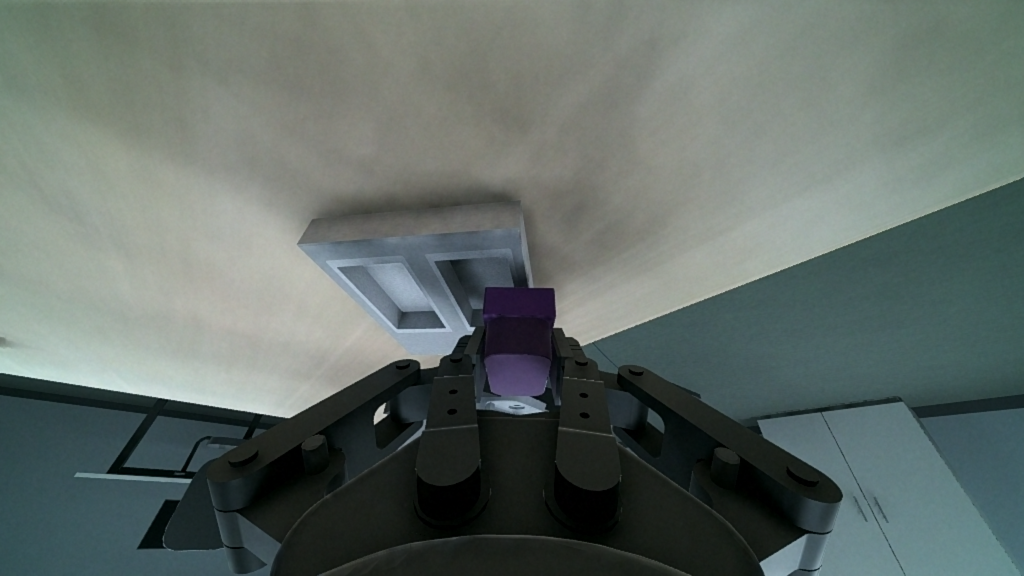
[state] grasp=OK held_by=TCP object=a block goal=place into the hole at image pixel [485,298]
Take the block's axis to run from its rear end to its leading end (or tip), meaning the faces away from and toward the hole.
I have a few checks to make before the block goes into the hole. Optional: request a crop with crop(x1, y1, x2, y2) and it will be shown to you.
crop(360, 140, 640, 420)
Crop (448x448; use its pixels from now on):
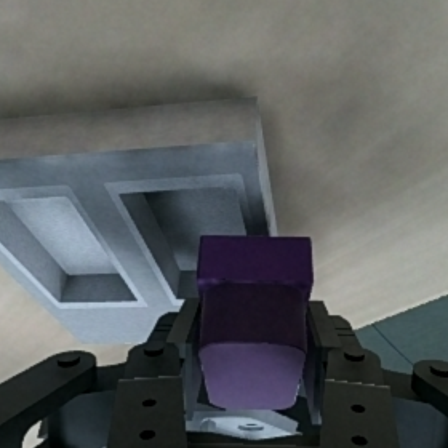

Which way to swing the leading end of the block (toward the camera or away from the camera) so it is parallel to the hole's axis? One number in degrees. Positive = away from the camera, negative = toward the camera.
0

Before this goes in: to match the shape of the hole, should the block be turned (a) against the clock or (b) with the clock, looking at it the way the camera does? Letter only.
a

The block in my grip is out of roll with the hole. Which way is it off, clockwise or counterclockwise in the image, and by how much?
Clockwise, by 8°.

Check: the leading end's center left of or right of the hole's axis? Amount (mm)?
Right, 18.9 mm

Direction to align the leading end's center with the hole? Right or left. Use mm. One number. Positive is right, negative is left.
-18.9

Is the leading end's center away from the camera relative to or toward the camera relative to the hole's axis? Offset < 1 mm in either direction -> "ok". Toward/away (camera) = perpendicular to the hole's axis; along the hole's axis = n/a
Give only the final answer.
Away

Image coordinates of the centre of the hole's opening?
[200, 253]

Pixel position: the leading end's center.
[253, 288]

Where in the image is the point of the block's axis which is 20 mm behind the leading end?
[252, 344]

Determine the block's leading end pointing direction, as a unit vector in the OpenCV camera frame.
[0.03, -0.82, 0.57]

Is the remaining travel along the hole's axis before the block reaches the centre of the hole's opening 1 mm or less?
No

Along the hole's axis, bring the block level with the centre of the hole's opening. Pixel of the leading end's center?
[254, 267]
